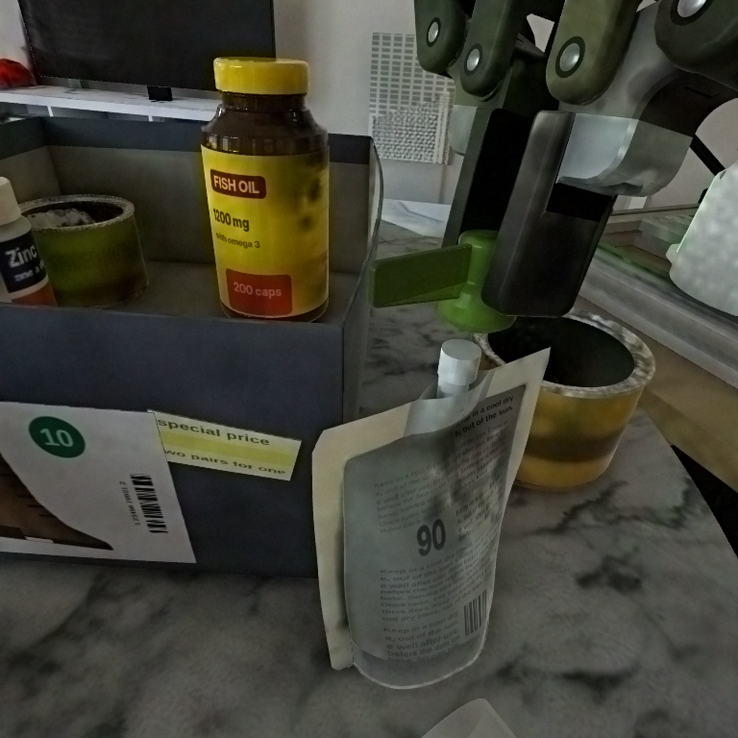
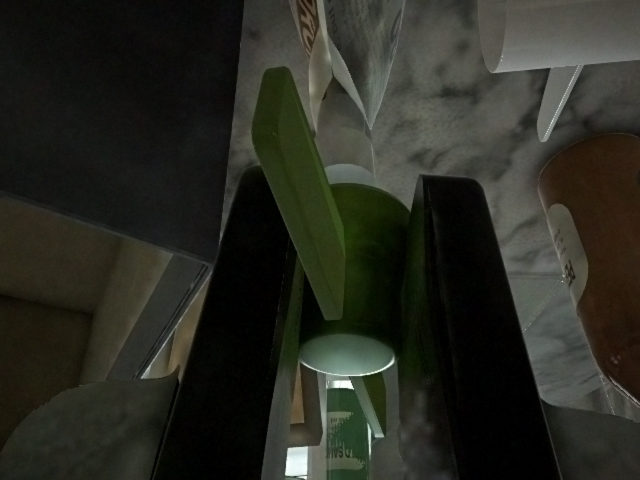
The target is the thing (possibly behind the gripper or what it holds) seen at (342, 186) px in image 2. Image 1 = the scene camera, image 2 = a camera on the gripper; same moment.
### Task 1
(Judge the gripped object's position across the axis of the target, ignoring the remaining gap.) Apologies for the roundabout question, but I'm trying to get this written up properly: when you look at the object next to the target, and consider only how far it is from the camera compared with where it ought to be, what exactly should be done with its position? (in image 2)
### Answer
Move it farther from the camera
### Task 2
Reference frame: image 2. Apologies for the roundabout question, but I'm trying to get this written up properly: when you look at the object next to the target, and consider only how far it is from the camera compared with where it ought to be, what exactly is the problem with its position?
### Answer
It's too close to the camera
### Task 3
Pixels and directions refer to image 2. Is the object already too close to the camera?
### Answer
Yes
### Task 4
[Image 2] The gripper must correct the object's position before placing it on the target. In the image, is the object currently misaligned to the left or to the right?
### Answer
To the right
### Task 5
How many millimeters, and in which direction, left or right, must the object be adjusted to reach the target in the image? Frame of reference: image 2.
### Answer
1 mm, left
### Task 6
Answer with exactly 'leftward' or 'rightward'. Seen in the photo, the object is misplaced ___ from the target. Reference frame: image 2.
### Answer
rightward
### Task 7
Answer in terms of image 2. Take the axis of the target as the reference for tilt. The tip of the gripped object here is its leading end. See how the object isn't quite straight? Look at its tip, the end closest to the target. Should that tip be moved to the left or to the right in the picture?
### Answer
Left
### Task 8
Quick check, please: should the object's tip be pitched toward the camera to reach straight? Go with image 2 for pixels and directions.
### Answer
Yes
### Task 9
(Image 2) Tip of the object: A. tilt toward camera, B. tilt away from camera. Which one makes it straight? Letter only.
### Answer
A
